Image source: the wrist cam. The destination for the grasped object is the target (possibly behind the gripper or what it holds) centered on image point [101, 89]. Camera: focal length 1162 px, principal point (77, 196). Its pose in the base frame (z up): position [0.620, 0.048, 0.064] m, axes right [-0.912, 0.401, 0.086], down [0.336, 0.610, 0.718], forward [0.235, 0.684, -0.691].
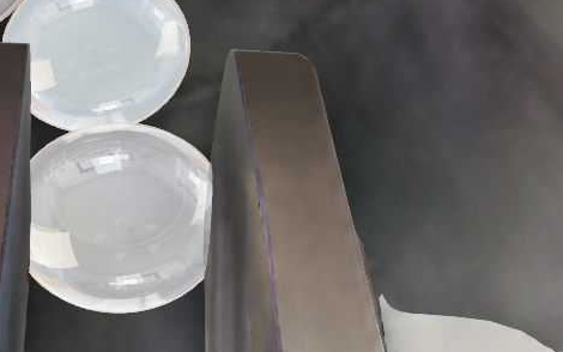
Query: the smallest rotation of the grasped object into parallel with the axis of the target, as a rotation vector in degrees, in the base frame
[-10, -2, 0]
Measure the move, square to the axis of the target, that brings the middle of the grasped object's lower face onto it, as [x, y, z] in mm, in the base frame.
[0.0, -0.1, 0.0]
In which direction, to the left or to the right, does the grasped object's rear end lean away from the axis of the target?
left
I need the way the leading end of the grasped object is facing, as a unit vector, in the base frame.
[-0.04, 0.18, -0.98]
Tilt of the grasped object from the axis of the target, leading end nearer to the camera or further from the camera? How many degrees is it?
further, 9°
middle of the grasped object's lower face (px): (118, 196)
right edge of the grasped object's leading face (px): (219, 186)
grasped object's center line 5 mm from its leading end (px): (118, 231)
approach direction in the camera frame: [-0.09, -0.72, 0.69]
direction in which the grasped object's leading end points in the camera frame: [0.02, -0.61, 0.79]
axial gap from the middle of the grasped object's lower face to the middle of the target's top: 14 mm
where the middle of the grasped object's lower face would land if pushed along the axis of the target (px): (102, 90)
